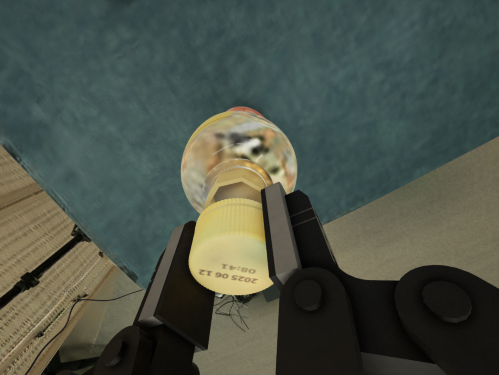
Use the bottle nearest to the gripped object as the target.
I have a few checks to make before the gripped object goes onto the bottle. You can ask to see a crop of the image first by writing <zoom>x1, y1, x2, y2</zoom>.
<zoom>140, 130, 310, 300</zoom>
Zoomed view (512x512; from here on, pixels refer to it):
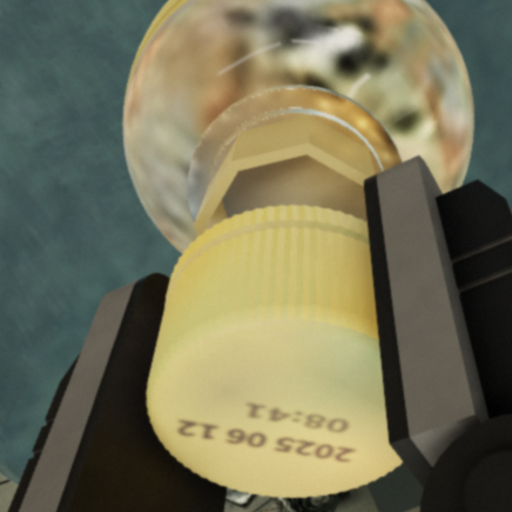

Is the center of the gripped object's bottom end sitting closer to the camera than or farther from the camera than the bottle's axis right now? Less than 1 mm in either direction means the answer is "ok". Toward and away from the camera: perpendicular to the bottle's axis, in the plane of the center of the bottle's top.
farther

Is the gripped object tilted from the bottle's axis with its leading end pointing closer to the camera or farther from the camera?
closer

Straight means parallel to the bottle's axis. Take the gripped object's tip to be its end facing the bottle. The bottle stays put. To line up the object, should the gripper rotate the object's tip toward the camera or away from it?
Rotate the tip 14° away from the camera.

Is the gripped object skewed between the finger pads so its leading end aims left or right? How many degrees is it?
0°

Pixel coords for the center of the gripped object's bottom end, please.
[295, 304]

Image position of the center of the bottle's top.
[294, 237]

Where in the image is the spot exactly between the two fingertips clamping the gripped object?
[294, 311]

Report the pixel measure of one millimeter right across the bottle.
7.9

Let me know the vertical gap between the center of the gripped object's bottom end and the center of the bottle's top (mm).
5.8 mm

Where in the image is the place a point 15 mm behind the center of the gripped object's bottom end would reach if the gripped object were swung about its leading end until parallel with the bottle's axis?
[291, 380]

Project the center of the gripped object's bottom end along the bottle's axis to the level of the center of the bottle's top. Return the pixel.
[296, 281]
